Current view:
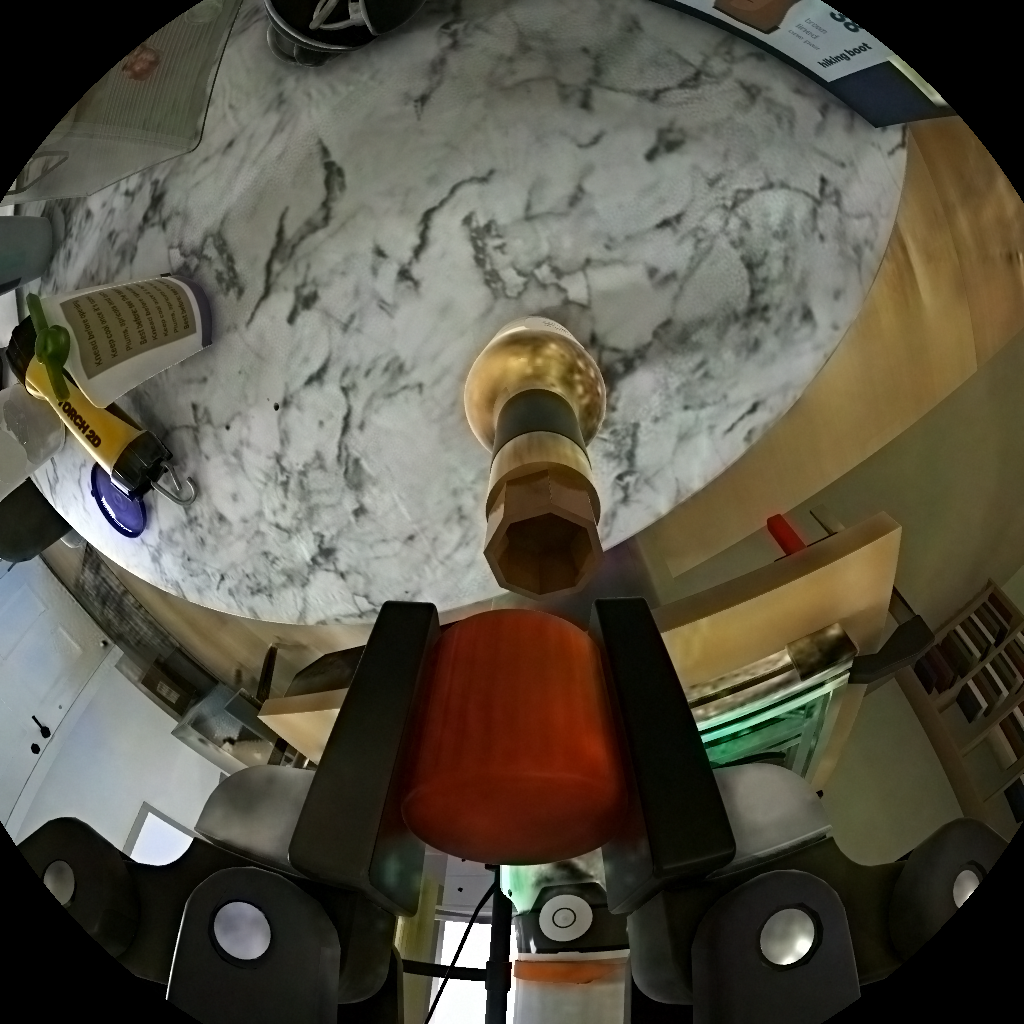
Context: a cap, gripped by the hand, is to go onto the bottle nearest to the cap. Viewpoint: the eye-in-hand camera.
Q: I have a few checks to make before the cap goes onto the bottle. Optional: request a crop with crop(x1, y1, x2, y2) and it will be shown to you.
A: crop(310, 440, 770, 900)
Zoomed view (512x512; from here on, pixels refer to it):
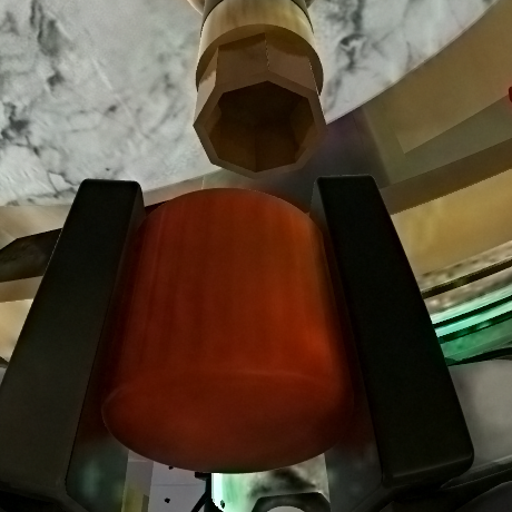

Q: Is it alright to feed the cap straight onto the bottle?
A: Not yet. Tilt the cap's tail end 10 degrees farther from the camera, pivoting on its leading end. Shift the cap 4.1 mm right and 5.9 mm closer to the camera. Then push it straight on.
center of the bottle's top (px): (262, 130)
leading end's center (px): (230, 266)
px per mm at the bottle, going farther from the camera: 5.7
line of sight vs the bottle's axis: 37 degrees
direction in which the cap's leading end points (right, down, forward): [0.03, -0.35, 0.94]
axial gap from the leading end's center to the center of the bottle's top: 18.6 mm
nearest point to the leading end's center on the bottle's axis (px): (267, 234)
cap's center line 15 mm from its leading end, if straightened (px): (227, 385)
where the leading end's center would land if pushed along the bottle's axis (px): (233, 162)
